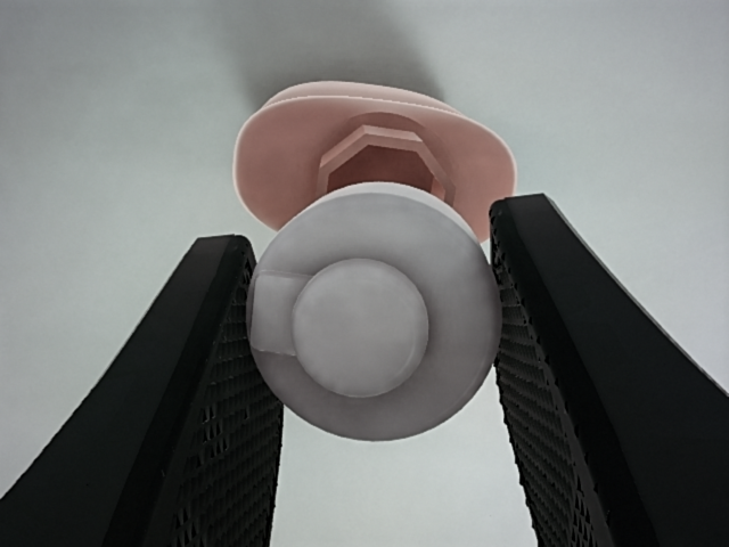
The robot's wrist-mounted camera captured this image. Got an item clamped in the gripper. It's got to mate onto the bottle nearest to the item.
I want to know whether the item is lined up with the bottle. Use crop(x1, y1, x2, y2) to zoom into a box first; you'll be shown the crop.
crop(160, 0, 590, 430)
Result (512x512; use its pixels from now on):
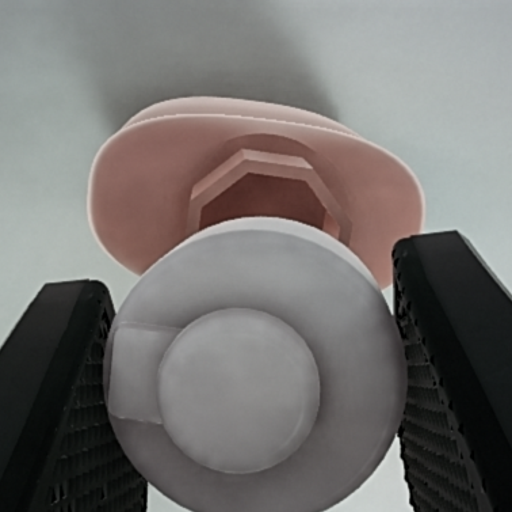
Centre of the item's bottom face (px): (262,346)
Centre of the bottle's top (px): (267,245)
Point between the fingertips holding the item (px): (256,330)
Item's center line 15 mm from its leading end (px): (251,388)
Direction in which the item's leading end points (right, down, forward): [0.08, -0.20, 0.98]
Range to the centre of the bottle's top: 10.1 cm

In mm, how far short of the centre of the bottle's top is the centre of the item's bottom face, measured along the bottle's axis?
Hard to tell from nearly end-on: roughly 14 to 25 mm. A look from the side would help.
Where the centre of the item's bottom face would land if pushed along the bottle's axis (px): (255,300)

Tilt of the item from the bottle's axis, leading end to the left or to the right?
Right

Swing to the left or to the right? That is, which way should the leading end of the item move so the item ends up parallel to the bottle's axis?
Left

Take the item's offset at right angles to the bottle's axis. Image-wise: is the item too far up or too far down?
Too far down

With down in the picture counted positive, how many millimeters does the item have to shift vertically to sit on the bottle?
-6.6 mm

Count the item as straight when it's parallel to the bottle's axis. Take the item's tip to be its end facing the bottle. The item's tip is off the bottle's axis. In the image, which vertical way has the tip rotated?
Down
